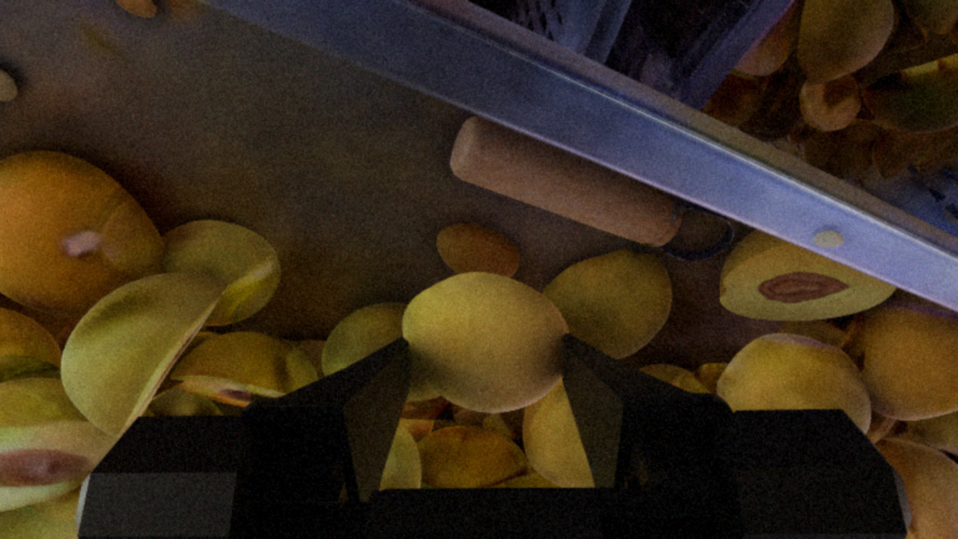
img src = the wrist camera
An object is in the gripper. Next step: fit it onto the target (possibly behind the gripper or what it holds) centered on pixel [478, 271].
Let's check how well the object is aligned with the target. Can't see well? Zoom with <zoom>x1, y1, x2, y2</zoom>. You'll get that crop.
<zoom>360, 200, 620, 460</zoom>
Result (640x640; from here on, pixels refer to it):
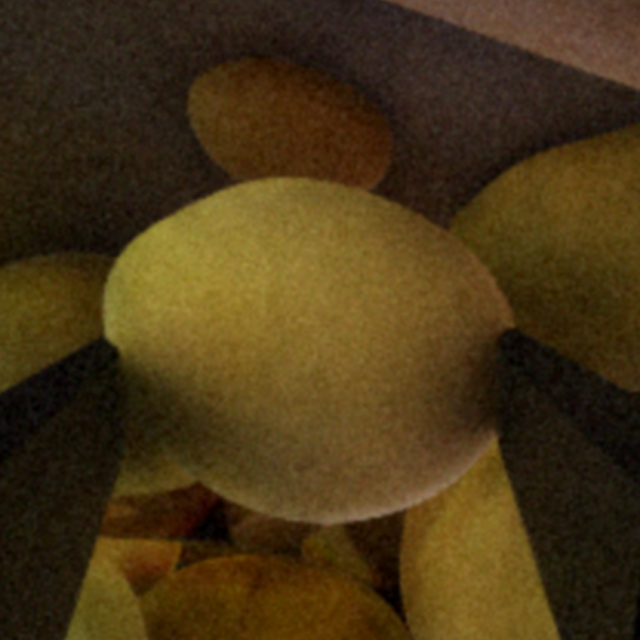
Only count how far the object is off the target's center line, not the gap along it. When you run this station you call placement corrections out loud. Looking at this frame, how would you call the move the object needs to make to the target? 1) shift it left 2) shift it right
1
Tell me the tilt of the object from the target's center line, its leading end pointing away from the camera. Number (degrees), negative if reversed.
11
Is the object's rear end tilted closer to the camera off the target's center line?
Yes
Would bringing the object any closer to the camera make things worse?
No
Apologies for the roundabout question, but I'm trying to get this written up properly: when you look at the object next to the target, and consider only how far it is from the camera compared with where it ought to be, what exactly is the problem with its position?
It's too far from the camera
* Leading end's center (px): (312, 337)
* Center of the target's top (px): (291, 175)
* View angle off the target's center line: 45 degrees
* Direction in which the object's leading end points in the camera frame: [-0.01, -0.57, 0.82]
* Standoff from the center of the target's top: 32.4 mm
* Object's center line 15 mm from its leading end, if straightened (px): (315, 413)
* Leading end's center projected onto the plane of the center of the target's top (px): (306, 196)
